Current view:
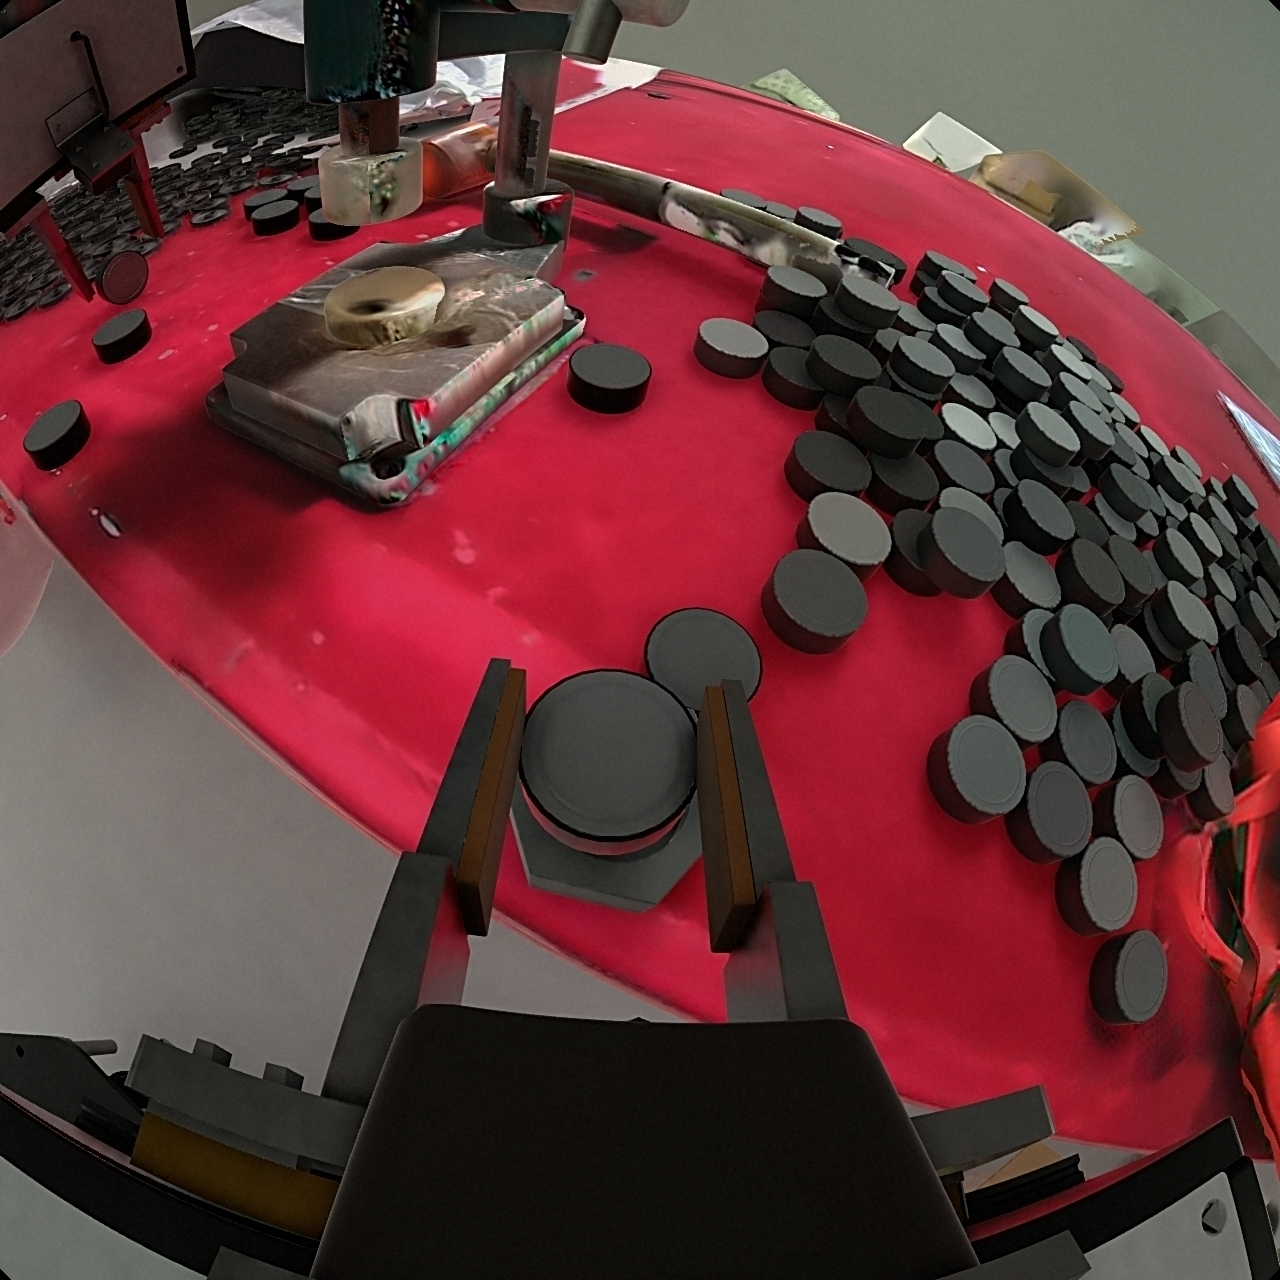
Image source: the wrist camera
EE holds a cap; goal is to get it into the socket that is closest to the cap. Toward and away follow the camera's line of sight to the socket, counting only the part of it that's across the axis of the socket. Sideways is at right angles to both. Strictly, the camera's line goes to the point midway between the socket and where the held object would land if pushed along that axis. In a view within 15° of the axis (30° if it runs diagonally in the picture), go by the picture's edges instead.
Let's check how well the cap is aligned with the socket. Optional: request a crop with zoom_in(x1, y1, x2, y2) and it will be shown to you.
zoom_in(400, 630, 760, 990)
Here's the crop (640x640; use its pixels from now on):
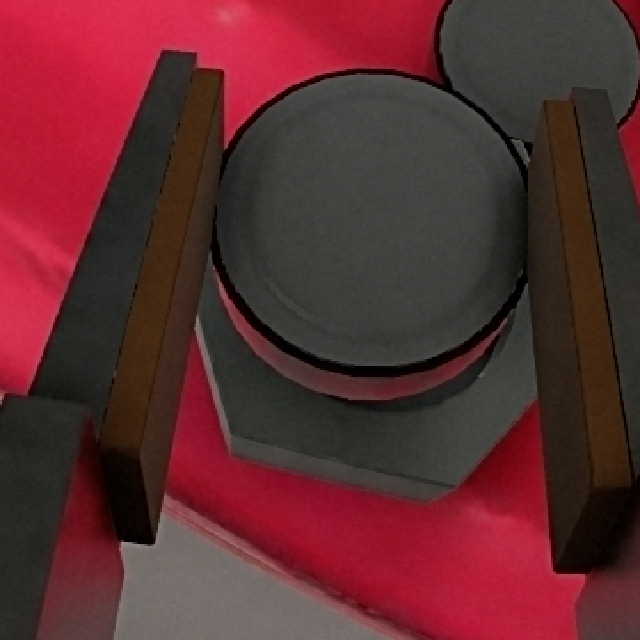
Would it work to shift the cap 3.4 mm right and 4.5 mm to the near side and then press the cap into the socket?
No. That move goes the wrong way. Tilt the cap's upper end 4 deg right, pivoting on its leading end. Shift the cap 3.4 mm right and 4.5 mm to the far side. Then guide it straight in.
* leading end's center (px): (367, 256)
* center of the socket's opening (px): (387, 280)
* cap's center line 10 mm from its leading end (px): (372, 226)
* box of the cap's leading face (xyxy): [219, 123, 514, 401]
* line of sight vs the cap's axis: 19 deg
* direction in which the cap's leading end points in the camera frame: [-0.10, 0.52, 0.85]
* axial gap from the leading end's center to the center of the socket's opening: 18.6 mm
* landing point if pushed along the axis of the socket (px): (349, 298)
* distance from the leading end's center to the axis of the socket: 5.7 mm
